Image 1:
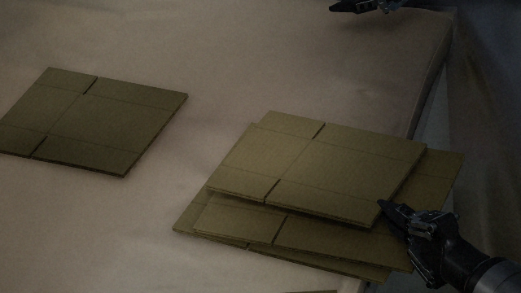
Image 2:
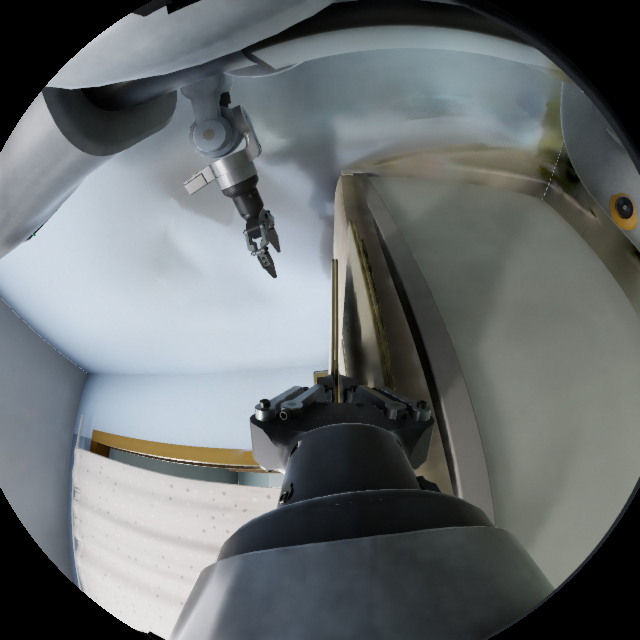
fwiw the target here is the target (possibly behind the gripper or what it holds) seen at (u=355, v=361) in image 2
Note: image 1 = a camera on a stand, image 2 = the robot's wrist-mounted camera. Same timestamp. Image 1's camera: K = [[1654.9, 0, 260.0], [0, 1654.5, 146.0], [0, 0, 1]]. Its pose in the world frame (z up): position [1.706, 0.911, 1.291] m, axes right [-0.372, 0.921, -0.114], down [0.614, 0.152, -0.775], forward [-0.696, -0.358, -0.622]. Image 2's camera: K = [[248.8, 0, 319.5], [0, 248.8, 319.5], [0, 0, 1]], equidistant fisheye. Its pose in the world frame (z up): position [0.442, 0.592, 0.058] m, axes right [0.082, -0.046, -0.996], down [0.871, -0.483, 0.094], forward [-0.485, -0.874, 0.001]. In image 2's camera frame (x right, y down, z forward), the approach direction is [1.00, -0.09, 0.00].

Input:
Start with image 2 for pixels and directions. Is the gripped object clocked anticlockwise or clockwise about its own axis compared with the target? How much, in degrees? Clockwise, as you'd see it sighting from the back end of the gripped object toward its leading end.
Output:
Clockwise, 3°
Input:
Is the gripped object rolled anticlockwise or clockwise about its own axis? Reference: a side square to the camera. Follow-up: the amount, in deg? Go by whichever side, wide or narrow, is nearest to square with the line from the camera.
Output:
Anticlockwise, 16°
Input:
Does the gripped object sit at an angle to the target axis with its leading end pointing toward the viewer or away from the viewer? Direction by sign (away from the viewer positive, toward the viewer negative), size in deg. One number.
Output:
0
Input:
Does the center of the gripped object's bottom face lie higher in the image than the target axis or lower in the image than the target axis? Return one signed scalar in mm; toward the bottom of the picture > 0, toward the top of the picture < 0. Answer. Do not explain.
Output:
-1.8
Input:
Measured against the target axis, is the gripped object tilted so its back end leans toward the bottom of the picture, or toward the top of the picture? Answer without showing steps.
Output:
Up
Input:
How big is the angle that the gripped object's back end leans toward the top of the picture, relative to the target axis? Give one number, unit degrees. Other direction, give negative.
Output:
7
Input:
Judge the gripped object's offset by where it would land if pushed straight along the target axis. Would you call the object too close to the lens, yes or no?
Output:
No
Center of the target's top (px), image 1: [330, 190]
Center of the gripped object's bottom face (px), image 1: [317, 168]
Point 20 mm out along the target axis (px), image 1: [328, 177]
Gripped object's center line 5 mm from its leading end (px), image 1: [317, 164]
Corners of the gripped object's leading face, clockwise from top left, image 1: [269, 113], [427, 148], [370, 229], [204, 188]
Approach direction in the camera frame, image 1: [0.11, 0.77, 0.62]
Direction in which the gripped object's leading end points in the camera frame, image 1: [0.04, 0.83, 0.55]
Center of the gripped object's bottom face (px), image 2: [334, 361]
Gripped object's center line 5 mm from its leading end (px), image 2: [331, 361]
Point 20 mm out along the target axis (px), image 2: [339, 362]
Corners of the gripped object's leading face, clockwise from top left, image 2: [338, 258], [338, 426], [331, 428], [333, 331]
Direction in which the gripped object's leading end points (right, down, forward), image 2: [1.00, 0.02, -0.03]
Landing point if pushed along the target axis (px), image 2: [353, 359]
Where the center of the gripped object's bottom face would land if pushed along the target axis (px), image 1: [319, 184]
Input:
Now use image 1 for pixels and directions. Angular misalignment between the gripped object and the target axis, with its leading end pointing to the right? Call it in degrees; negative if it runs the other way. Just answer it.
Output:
-4
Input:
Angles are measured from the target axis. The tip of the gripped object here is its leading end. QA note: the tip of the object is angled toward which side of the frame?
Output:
Left
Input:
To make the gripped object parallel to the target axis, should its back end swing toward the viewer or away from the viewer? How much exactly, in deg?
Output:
Toward, 5°
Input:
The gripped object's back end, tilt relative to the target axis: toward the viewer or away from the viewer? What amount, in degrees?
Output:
Away, 5°
